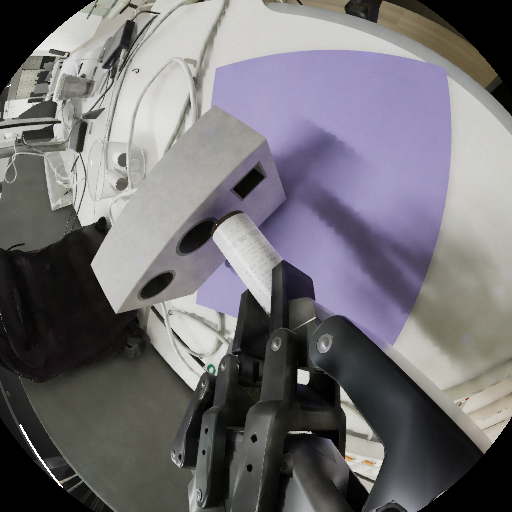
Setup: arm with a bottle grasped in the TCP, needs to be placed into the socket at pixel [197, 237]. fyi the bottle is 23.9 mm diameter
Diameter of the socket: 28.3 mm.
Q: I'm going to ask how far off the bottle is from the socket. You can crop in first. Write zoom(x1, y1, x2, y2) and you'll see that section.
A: zoom(140, 130, 320, 310)
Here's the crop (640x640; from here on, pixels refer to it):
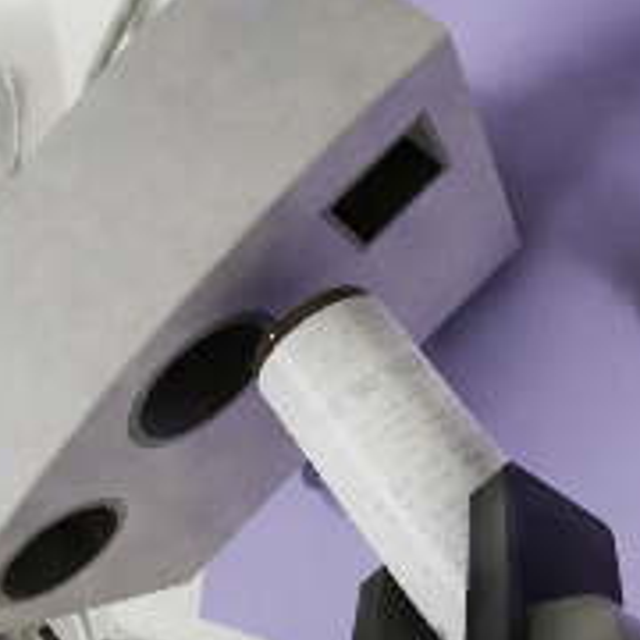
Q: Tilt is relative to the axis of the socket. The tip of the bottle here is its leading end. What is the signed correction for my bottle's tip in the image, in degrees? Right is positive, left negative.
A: -6°
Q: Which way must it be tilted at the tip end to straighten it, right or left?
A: left
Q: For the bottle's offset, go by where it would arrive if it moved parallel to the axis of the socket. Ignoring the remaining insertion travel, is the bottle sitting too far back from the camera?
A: No.
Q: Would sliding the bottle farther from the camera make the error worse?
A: No
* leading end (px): (308, 331)
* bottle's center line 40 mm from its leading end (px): (458, 528)
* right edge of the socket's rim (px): (265, 327)
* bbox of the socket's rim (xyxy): [138, 321, 268, 439]
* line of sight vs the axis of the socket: 65 degrees
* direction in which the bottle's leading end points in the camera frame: [-0.59, -0.77, 0.22]
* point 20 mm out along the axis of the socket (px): (276, 465)
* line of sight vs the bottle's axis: 65 degrees
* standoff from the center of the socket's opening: 8.8 mm
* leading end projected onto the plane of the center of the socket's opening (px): (275, 296)
